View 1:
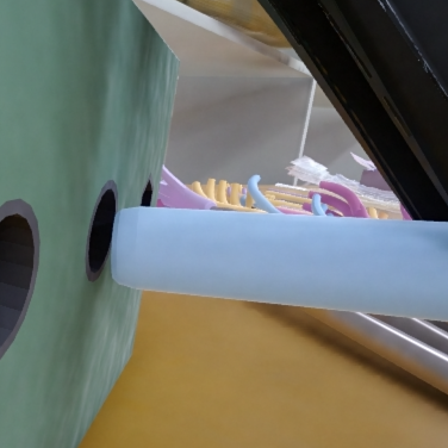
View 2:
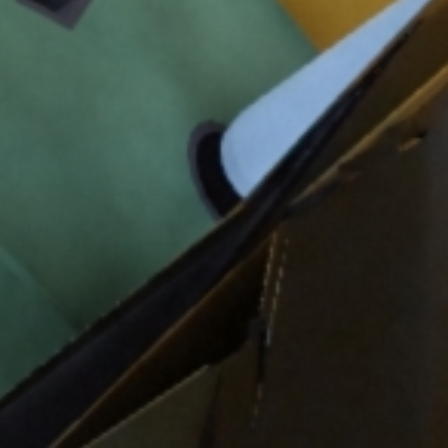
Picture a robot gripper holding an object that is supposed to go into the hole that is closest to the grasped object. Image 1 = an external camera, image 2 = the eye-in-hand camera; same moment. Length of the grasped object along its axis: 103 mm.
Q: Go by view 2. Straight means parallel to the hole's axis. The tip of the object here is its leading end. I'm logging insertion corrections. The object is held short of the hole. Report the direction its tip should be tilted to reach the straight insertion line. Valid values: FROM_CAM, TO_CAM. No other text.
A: TO_CAM
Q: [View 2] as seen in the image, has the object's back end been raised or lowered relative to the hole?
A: it's been raised.
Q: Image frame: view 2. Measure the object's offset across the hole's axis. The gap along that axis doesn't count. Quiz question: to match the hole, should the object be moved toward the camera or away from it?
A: Toward it
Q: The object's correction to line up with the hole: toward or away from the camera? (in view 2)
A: Toward
